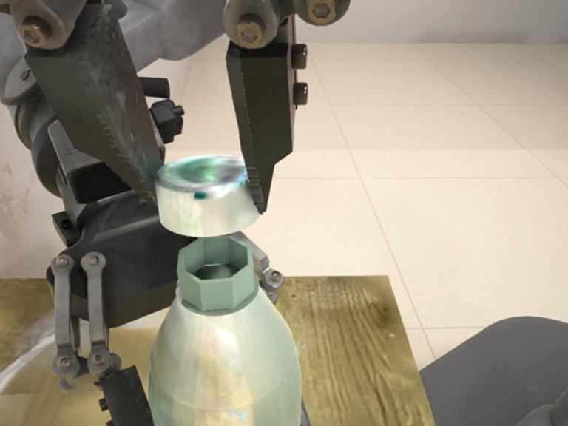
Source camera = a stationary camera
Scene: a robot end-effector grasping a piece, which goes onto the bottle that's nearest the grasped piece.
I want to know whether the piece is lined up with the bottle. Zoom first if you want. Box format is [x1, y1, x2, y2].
[70, 110, 270, 310]
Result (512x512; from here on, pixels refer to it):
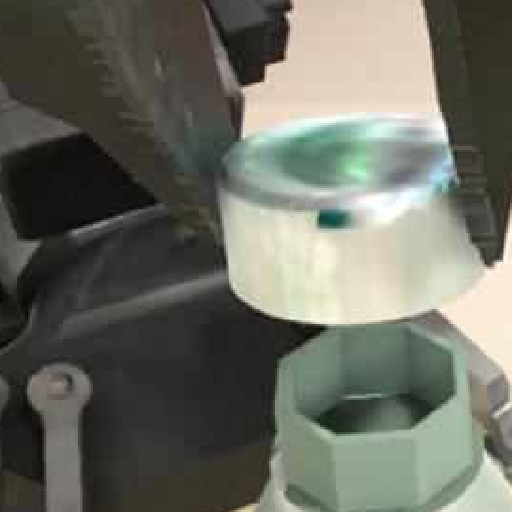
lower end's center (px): [360, 268]
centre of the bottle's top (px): [372, 377]
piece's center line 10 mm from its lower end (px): [354, 188]
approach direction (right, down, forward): [-0.01, 0.83, 0.55]
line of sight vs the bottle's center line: 51 degrees
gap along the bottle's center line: 16.0 mm
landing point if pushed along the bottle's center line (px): [369, 374]
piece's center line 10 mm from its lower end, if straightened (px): [354, 194]

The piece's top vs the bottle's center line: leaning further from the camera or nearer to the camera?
further

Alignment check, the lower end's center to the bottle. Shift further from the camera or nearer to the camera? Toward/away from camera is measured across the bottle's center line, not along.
nearer
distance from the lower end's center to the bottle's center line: 0.7 mm
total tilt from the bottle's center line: 9 degrees
